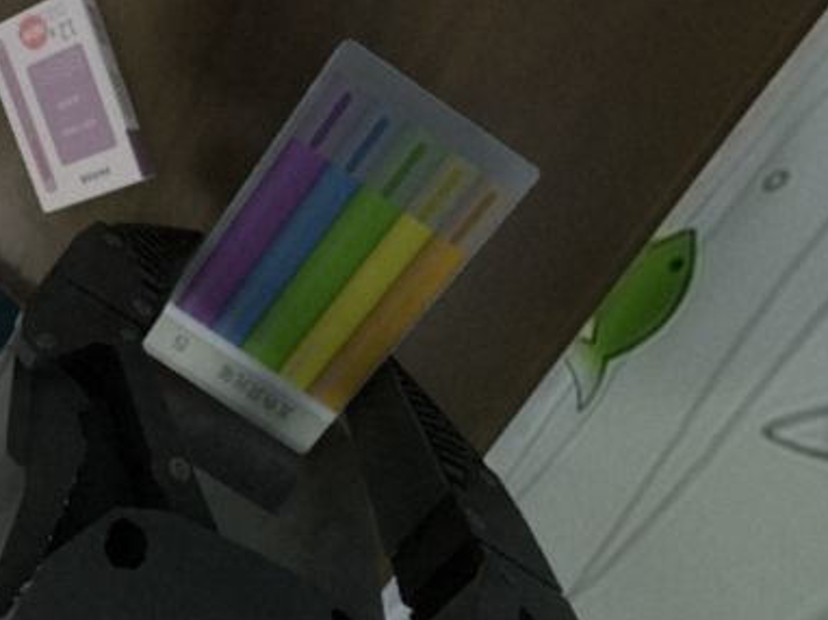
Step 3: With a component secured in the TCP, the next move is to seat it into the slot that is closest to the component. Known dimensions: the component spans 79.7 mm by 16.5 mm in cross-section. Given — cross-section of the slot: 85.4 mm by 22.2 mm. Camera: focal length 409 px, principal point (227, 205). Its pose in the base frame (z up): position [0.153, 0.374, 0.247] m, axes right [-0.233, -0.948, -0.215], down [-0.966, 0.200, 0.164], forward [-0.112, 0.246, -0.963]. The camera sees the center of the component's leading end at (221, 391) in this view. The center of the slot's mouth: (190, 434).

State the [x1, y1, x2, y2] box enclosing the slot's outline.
[74, 356, 298, 529]

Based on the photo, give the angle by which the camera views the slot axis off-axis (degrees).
48°

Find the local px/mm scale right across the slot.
2.8

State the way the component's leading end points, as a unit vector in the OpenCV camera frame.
[-0.55, 0.81, 0.19]

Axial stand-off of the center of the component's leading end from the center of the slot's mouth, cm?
0.55 cm

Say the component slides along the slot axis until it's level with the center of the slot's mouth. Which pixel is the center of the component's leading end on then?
(215, 401)

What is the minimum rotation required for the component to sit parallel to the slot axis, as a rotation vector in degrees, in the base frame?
[-3, -3, 7]

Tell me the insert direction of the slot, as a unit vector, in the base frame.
[-0.76, 0.65, 0.00]

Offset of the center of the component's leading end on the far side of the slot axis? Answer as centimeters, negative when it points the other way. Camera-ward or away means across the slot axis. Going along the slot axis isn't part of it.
2.25

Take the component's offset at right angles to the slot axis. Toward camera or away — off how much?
22.5 mm away from the camera.

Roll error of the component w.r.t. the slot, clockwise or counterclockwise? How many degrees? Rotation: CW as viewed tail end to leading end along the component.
counterclockwise, 7°

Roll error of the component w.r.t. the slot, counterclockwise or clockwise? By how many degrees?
counterclockwise, 7°

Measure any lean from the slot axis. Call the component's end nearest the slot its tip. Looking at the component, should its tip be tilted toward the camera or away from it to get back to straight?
away

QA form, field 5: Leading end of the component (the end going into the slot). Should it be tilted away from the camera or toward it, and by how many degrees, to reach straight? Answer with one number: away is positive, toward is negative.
5°

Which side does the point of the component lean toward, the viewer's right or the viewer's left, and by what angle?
The viewer's left, 7°

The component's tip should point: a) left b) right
b
